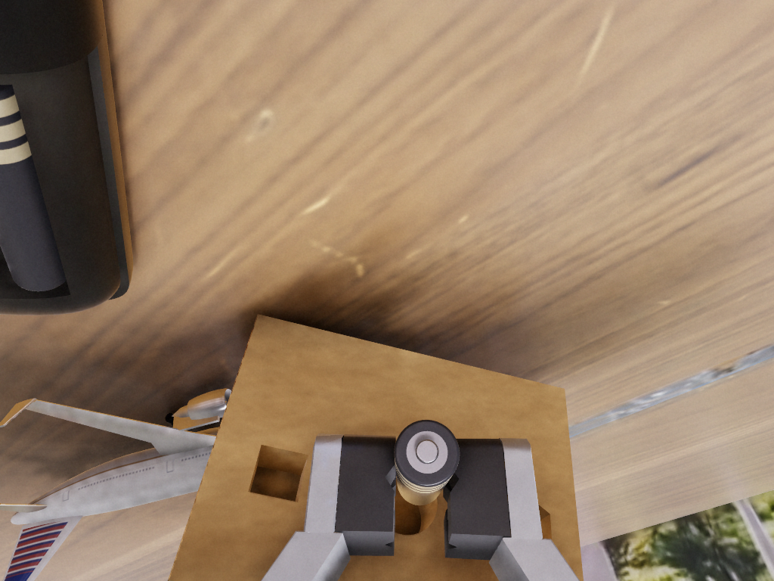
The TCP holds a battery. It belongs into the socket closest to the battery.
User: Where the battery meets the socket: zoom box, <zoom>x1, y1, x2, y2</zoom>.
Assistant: <zoom>320, 310, 560, 550</zoom>
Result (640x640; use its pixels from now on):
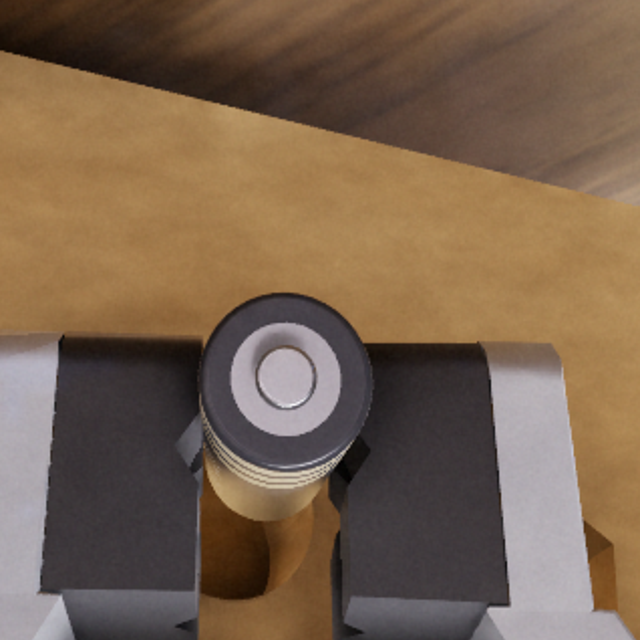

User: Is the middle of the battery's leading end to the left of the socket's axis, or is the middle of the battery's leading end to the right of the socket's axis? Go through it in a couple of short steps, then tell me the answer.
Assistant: Leading end at [265, 457], socket at [227, 505]
Gap along the axis ≈ 10.0 mm
Pushed straight in, it lands at [233, 496]
Its miss has a component of 6.7 px to the right
Scale that way ≈ 10.85 px/mm
Offset = 6.7 / 10.85 = 0.6 mm
Final answer: right

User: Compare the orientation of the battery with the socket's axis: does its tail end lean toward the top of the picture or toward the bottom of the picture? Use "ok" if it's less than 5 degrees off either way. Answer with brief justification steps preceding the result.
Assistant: Leading end at [265, 457]
30 mm back along its center line: [277, 409]
If it were straight, that would be at [389, 303]
The difference has a component of 106.1 px toward the bottom of the picture
At about 14.03 px/mm, that's 106.1 / 14.03 = 7.6 mm
Its tail end leans asin(7.6 / 30) = 15° that way, so its leading end points toward the top of the picture
Final answer: down

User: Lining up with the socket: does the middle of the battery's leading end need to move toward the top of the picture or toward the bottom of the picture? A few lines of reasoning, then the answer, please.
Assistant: Leading end at [265, 457], socket at [227, 505]
Gap along the axis ≈ 10.0 mm
Pushed straight in, it lands at [233, 496]
Its miss has a component of 8.8 px toward the top of the picture
Scale that way ≈ 11.33 px/mm
Offset = 8.8 / 11.33 = 0.8 mm
Final answer: down

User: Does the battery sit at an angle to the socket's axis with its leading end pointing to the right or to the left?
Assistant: right

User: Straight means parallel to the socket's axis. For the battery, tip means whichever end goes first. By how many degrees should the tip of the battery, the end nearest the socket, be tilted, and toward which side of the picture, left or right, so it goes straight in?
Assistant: 15° to the left
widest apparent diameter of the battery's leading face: 127 px
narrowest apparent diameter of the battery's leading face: 120 px
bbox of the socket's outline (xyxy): [139, 417, 313, 599]
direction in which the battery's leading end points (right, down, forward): [0.03, 0.41, 0.91]
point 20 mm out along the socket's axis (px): [294, 421]
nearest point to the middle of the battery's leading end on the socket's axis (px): [258, 465]
